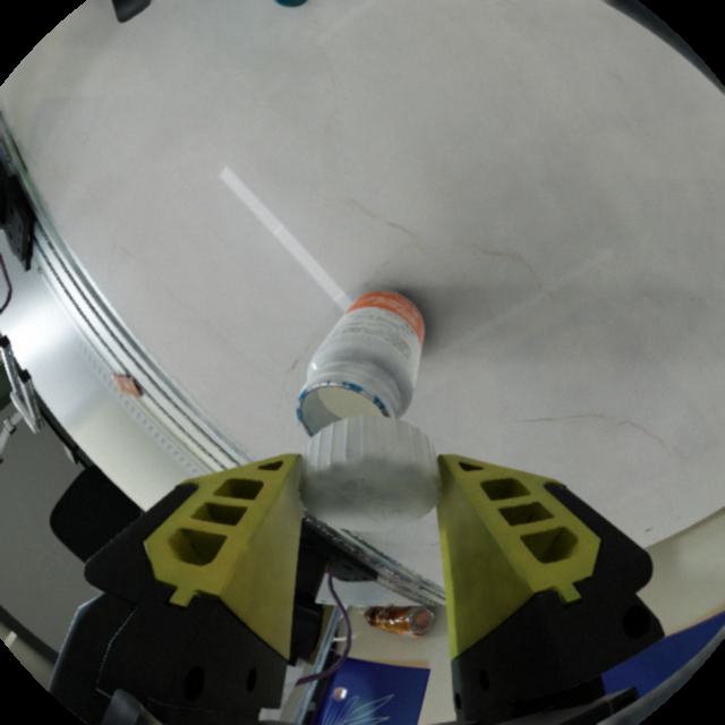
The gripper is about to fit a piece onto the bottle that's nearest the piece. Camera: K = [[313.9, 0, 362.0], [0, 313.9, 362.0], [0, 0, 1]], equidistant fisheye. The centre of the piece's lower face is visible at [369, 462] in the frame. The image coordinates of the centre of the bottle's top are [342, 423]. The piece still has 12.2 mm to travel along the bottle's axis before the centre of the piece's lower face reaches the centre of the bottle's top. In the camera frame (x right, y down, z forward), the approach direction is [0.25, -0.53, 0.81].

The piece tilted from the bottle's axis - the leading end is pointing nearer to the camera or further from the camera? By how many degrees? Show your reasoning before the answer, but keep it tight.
Leading end at [369, 462]
10 mm back along its center line: [370, 487]
If it were straight, that would be at [361, 487]
The difference has a component of 1.2 px nearer to the camera
At about 1.81 px/mm, that's 1.2 / 1.81 = 0.7 mm
Its back end leans asin(0.7 / 10) = 4° that way, so its leading end points further from the camera
=> Further, 4°

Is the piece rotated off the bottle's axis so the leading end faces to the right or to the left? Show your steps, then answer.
Leading end at [369, 462]
10 mm back along its center line: [370, 487]
If it were straight, that would be at [361, 487]
The difference has a component of 8.2 px to the right
At about 3.34 px/mm, that's 8.2 / 3.34 = 2.5 mm
Its back end leans asin(2.5 / 10) = 14° that way, so its leading end points to the left
=> Left
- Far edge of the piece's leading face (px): [354, 496]
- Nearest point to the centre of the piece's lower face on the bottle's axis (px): [331, 448]
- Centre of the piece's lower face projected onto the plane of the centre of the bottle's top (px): [378, 435]
